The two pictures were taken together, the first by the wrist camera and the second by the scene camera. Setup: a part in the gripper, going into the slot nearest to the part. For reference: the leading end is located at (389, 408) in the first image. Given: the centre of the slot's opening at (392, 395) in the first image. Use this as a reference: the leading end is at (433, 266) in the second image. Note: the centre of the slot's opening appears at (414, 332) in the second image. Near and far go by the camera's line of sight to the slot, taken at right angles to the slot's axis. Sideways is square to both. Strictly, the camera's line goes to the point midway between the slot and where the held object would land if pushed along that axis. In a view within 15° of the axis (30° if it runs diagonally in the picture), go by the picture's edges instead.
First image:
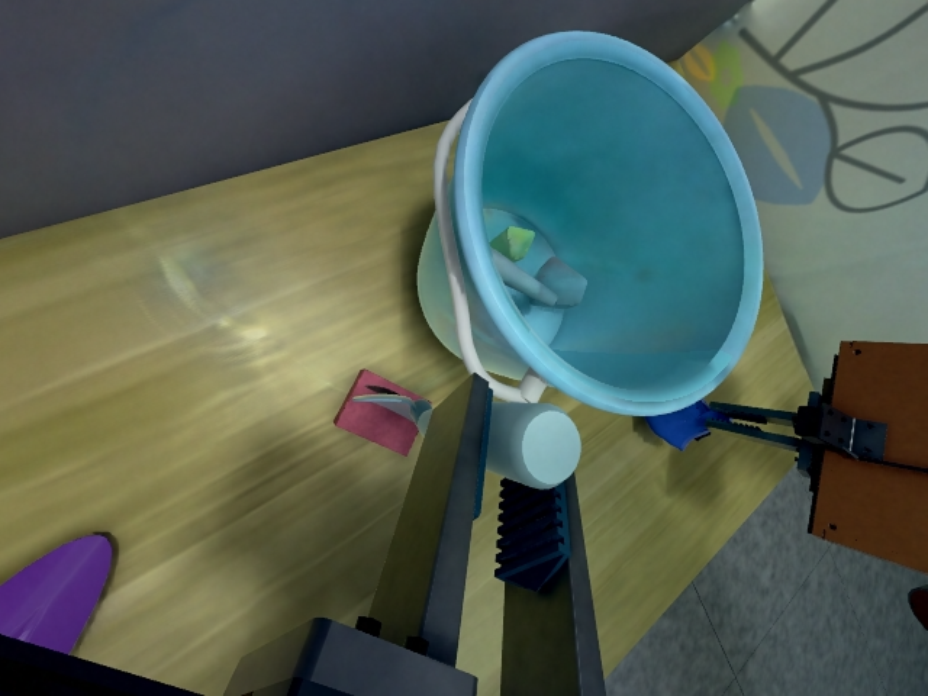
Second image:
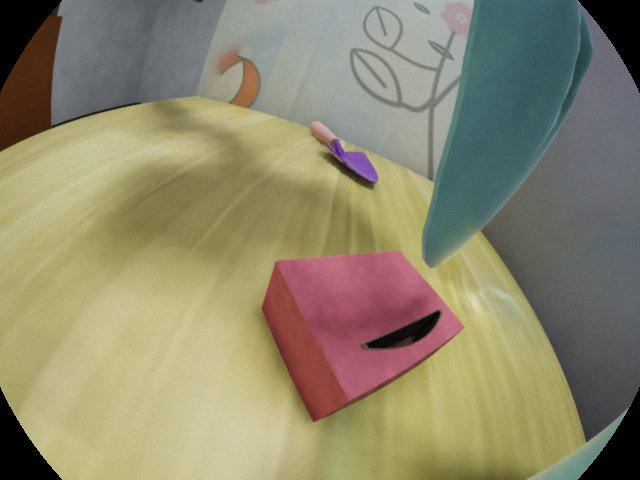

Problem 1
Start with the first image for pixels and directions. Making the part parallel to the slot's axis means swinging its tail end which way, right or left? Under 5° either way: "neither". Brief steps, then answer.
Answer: Leading end at (389, 408)
50 mm back along its center line: (407, 409)
If it were straight, that would be at (405, 415)
The difference has a component of 1.9 px right
At about 1.59 px/mm, that's 1.9 / 1.59 = 1.2 mm
Its tail end leans asin(1.2 / 50) = 1° that way, so its leading end points left
Answer: neither

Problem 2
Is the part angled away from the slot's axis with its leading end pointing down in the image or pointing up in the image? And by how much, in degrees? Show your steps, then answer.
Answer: Leading end at (389, 408)
50 mm back along its center line: (407, 409)
If it were straight, that would be at (405, 415)
The difference has a component of 5.2 px up in the image
At about 1.63 px/mm, that's 5.2 / 1.63 = 3.2 mm
Its tail end leans asin(3.2 / 50) = 4° that way, so its leading end points down in the image
Answer: down, 4°

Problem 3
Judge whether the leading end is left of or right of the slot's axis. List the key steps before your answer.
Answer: Leading end at (389, 408), slot at (392, 395)
Gap along the axis ≈ 20.1 mm
Pushed straight in, it lands at (384, 406)
Its miss has a component of 7.2 px left
Scale that way ≈ 1.26 px/mm
Offset = 7.2 / 1.26 = 5.7 mm
Answer: left

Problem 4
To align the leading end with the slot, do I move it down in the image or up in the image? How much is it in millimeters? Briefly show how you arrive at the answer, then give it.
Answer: Leading end at (389, 408), slot at (392, 395)
Gap along the axis ≈ 20.1 mm
Pushed straight in, it lands at (384, 406)
Its miss has a component of 11.0 px down in the image
Scale that way ≈ 1.27 px/mm
Offset = 11.0 / 1.27 = 8.7 mm
Answer: up, 8.7 mm

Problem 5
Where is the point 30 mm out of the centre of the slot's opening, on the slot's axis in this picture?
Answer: (400, 397)

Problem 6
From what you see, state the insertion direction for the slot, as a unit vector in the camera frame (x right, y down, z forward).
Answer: [-0.37, 0.07, 0.92]

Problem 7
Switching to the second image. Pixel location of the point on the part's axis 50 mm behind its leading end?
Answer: (534, 124)

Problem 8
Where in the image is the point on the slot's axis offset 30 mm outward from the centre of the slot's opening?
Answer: (475, 266)

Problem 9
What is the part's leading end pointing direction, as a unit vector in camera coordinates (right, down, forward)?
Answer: [-0.37, 0.72, 0.58]

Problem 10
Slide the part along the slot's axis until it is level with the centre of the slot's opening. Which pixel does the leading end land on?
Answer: (399, 307)

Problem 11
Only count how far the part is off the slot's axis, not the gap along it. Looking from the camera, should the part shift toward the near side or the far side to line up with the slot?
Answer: Near side

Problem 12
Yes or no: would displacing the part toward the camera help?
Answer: Yes
